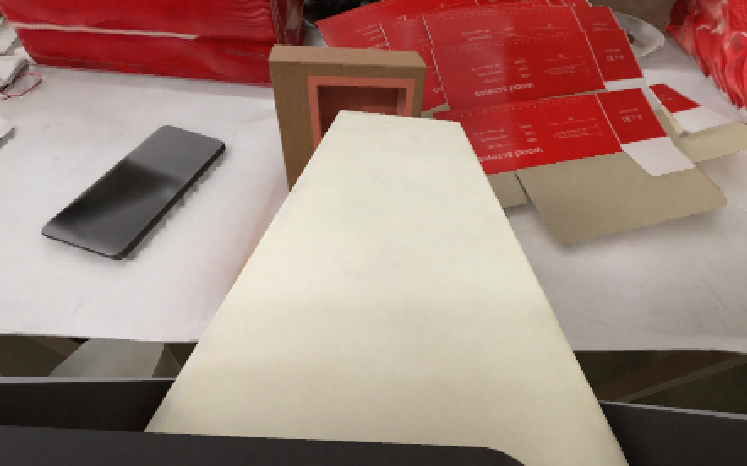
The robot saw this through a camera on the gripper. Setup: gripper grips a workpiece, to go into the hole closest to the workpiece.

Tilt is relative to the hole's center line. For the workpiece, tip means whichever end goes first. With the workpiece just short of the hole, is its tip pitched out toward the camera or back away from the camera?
Back away from the camera

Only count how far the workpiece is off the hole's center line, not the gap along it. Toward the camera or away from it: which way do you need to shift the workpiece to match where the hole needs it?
Away

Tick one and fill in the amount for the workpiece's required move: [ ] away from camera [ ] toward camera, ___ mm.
Away from camera, 15.8 mm

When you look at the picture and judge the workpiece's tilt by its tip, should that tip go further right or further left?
The tip should go further left.

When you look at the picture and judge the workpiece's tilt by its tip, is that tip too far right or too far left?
The tip is too far right.

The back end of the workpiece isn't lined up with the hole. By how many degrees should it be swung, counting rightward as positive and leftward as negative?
+8°

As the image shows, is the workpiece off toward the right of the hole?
Yes
